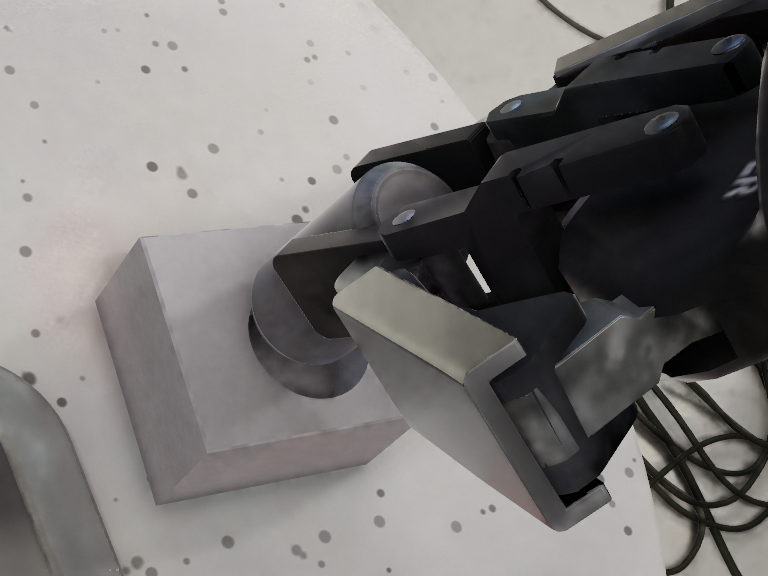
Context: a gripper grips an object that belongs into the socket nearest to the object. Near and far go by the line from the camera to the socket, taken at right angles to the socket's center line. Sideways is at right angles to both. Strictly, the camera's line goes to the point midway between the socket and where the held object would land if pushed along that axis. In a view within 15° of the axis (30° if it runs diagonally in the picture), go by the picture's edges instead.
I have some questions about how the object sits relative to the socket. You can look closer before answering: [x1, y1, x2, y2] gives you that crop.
[180, 190, 470, 480]
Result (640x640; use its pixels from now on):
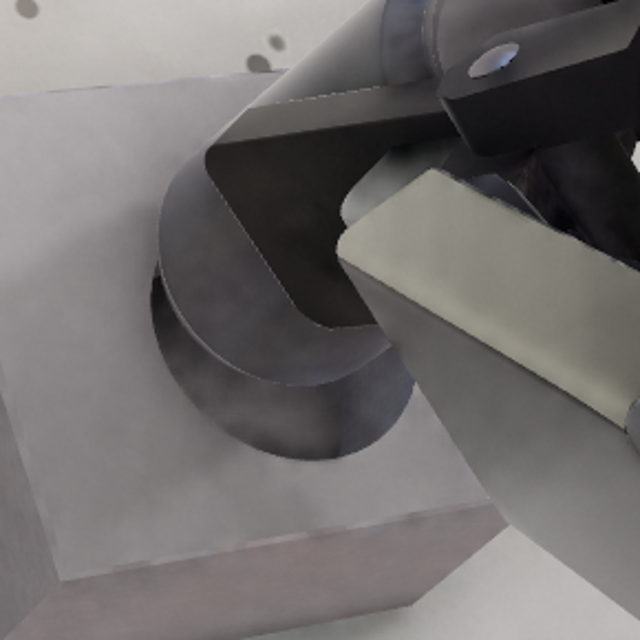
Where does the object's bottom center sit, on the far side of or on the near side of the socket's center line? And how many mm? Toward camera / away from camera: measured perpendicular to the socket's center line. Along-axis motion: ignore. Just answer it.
Far side, 0.8 mm
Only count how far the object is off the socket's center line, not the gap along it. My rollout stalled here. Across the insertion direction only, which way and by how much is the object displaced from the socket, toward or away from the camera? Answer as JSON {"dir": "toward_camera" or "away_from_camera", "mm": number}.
{"dir": "away_from_camera", "mm": 0.8}
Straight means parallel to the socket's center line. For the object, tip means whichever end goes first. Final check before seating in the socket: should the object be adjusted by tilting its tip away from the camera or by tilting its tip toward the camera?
It should be adjusted by tilting its tip 1.8° toward the camera.
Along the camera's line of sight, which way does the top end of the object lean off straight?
Toward the camera
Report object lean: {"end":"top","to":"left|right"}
{"end":"top","to":"right"}
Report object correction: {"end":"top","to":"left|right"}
{"end":"top","to":"left"}
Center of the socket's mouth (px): [286, 325]
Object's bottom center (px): [262, 272]
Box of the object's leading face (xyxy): [153, 161, 367, 385]
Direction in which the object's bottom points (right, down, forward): [-0.49, 0.37, 0.79]
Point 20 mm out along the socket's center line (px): [369, 240]
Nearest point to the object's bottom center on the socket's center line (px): [297, 314]
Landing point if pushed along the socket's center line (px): [251, 284]
